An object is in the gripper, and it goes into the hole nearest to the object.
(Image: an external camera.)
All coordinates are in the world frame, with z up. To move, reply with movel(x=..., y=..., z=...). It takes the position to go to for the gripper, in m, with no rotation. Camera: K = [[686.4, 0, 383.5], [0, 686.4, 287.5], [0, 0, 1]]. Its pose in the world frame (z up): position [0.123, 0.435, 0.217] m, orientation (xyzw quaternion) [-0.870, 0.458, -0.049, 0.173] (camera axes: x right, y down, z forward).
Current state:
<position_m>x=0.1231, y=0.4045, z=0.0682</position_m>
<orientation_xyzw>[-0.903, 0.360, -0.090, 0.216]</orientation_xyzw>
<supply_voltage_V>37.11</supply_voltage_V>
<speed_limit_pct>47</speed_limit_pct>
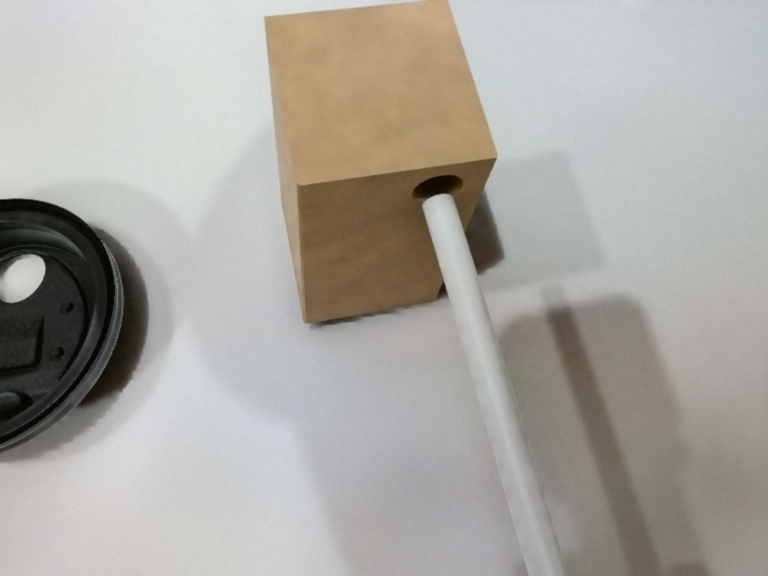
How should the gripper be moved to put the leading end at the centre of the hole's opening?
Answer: movel(x=0.1246, y=0.4055, z=0.0713)
